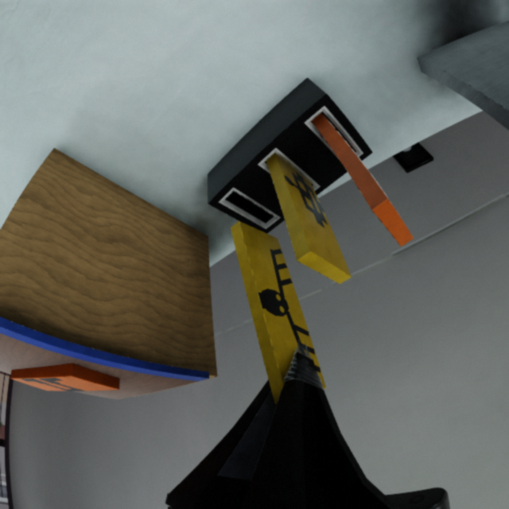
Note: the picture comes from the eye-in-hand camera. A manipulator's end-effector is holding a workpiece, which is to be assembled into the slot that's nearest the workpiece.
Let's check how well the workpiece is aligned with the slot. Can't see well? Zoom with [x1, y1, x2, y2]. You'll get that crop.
[90, 150, 360, 420]
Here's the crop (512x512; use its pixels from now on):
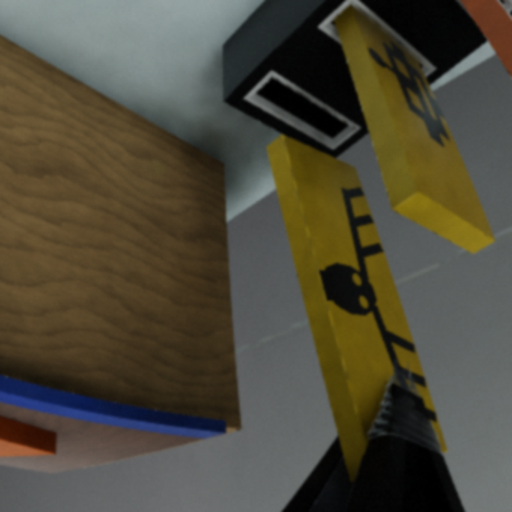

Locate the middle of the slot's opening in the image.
[305, 113]

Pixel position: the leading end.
[313, 157]

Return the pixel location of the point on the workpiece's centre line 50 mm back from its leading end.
[358, 310]

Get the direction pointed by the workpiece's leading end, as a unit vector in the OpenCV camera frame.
[-0.24, -0.83, 0.50]

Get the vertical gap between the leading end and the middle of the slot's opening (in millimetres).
19.7 mm

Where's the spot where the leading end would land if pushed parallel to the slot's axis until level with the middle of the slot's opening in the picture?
[305, 113]

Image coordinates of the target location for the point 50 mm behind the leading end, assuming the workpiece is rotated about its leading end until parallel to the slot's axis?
[341, 306]

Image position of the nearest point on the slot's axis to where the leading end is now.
[313, 157]

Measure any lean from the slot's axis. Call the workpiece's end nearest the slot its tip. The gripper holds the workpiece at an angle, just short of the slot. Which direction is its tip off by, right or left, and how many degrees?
Left, 5 degrees

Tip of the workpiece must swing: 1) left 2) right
2

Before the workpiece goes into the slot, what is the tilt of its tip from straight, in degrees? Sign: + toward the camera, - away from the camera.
+7°

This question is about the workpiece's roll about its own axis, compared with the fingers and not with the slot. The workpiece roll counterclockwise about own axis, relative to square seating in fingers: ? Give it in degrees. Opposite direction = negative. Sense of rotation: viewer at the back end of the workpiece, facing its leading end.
-6

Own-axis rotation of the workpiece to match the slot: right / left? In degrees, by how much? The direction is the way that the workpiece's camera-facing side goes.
left, 1 degree

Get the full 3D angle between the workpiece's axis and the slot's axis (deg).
8 degrees
